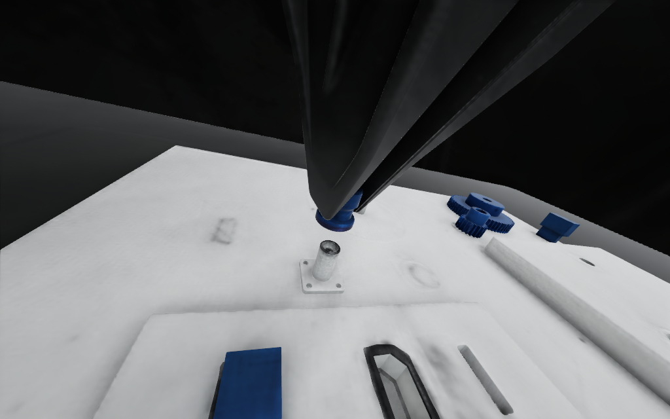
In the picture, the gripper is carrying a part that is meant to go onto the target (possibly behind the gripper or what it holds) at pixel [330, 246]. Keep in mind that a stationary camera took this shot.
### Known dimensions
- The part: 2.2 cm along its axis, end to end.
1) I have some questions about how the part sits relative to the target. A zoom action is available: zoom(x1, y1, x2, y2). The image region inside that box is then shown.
zoom(270, 180, 370, 280)
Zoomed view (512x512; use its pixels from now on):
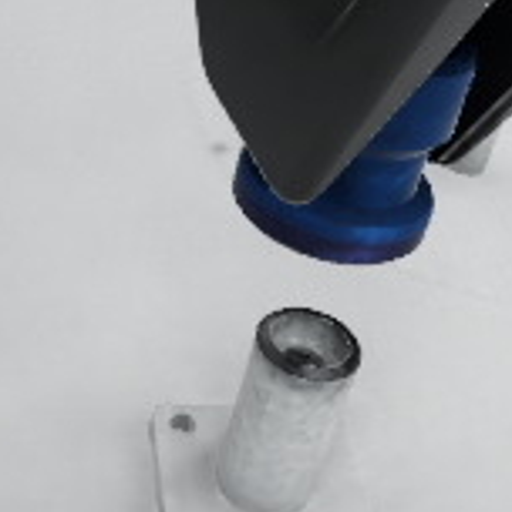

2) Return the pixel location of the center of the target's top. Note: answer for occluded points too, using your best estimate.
(310,339)

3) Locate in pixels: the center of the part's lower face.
(328,209)

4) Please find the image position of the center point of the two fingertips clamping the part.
(320,117)

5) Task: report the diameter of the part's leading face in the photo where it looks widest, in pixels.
199

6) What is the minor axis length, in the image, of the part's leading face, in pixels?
101

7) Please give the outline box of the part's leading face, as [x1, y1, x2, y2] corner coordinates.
[230, 157, 423, 269]

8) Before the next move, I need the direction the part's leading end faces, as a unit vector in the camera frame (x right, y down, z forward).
[-0.25, 0.85, 0.46]

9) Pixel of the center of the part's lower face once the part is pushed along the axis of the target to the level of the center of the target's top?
(290,328)

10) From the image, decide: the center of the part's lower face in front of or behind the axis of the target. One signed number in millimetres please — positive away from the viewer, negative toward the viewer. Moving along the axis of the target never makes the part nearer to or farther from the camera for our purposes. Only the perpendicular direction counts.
0.5

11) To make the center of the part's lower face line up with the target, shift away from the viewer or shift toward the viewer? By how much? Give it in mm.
0.5 mm toward

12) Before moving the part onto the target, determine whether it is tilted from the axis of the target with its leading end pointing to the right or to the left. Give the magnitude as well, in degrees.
1 degree right
